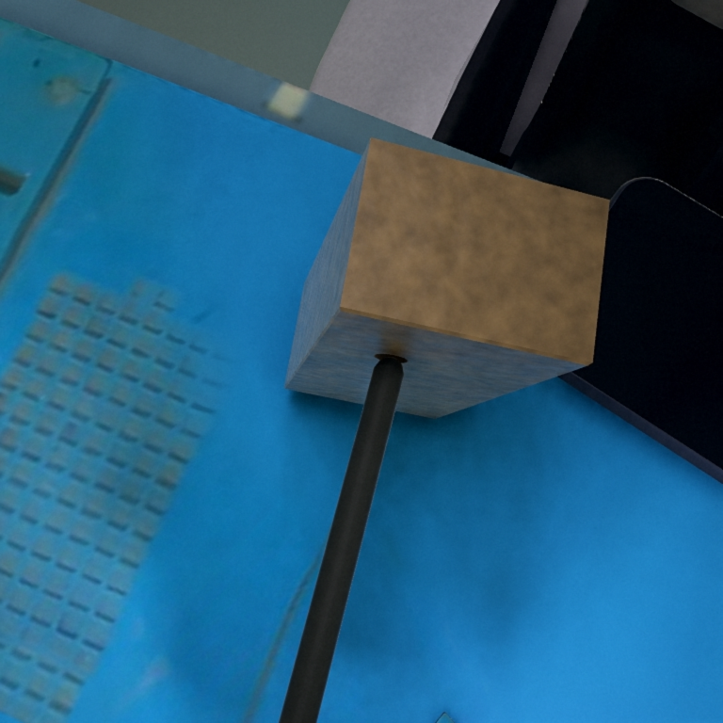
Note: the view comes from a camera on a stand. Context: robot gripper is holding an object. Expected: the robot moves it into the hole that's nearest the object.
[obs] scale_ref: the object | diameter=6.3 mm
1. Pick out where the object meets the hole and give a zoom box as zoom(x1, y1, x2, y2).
zoom(290, 280, 510, 500)
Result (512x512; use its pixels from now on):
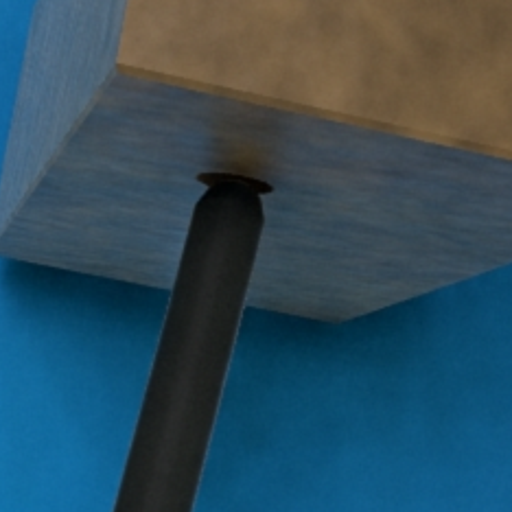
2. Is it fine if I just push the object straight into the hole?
No. Swing the object's back end 5° right and 10° farther from the camera, pivoting on its leading end. Move the object 2.3 mm farther from the camera. Then push it straight in.
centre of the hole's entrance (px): (234, 183)
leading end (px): (237, 184)
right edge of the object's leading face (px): (266, 191)
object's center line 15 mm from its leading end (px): (196, 341)
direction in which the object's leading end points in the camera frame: [0.25, -0.90, 0.37]
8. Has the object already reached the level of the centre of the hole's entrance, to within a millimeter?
yes
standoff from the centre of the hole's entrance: 0.5 mm
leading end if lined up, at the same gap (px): (233, 189)
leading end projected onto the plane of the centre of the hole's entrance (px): (238, 178)
